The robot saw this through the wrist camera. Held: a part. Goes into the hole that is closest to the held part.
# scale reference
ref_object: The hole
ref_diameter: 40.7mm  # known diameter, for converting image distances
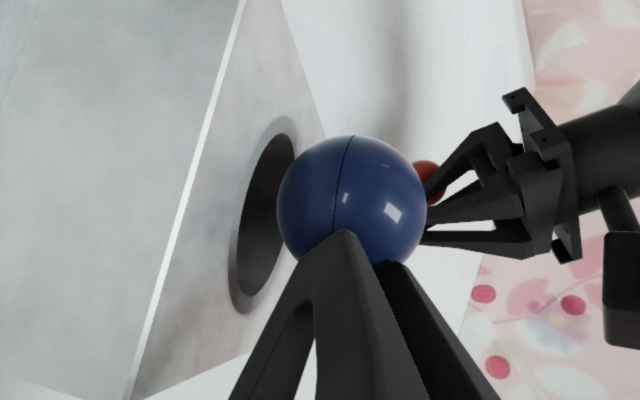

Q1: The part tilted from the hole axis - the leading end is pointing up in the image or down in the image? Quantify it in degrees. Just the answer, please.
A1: down, 4.7°
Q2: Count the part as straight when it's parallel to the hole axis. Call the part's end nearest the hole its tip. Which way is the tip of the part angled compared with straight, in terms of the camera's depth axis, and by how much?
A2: Away from the camera, 5.1°
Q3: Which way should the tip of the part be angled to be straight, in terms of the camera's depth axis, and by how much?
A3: Toward the camera, 5.1°
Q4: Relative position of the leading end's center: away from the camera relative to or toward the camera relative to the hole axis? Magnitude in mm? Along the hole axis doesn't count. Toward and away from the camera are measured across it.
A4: 0 mm
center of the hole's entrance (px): (270, 215)
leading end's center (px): (281, 201)
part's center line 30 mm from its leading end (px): (404, 215)
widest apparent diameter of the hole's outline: 167 px
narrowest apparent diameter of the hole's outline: 48 px
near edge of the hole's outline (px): (242, 211)
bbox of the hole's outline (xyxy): [236, 133, 295, 297]
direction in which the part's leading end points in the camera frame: [-0.96, -0.10, 0.26]
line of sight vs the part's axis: 70.0°
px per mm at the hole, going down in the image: 4.0
